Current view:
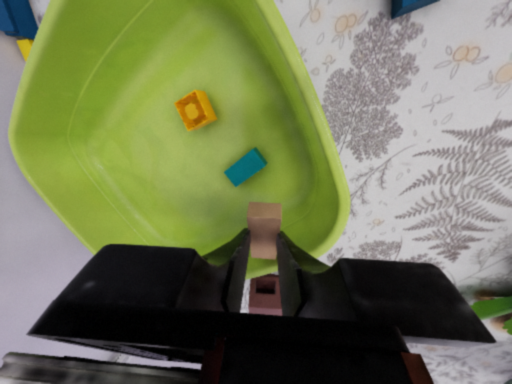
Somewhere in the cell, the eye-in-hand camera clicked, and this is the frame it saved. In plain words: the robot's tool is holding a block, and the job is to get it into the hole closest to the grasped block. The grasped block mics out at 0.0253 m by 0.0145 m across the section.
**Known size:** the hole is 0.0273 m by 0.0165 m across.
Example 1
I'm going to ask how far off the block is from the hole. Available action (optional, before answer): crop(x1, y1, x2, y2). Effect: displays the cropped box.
crop(200, 160, 370, 330)
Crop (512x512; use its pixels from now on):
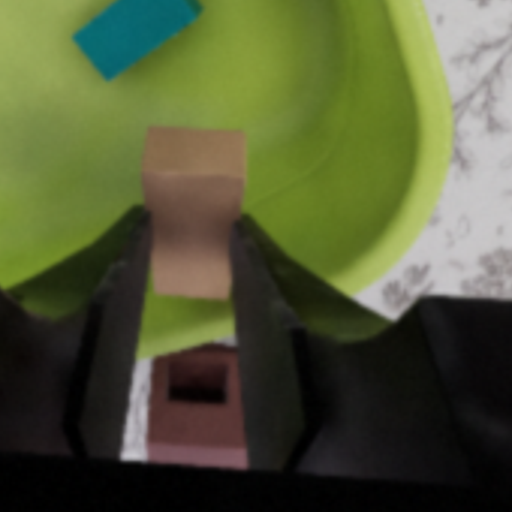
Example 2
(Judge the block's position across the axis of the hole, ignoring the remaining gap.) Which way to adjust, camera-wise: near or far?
Near.
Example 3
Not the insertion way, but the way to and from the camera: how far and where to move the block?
5 mm closer to the camera
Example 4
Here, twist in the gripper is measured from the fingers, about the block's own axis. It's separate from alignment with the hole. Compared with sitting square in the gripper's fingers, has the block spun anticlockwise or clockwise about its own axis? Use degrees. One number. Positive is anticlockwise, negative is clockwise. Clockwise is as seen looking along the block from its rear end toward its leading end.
-2
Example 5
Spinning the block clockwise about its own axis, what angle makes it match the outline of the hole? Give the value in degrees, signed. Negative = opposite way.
-2
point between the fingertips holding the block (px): (193, 199)
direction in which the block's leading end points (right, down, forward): [0.03, 0.67, 0.74]
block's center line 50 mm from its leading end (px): (193, 203)
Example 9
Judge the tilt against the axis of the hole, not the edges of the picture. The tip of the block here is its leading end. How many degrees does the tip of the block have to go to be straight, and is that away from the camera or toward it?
7°, toward the camera
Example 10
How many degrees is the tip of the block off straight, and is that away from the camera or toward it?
7°, away from the camera
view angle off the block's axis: 23°
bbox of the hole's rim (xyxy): [164, 360, 229, 404]
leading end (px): (192, 277)
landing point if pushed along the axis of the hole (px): (190, 369)
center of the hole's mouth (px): (197, 382)
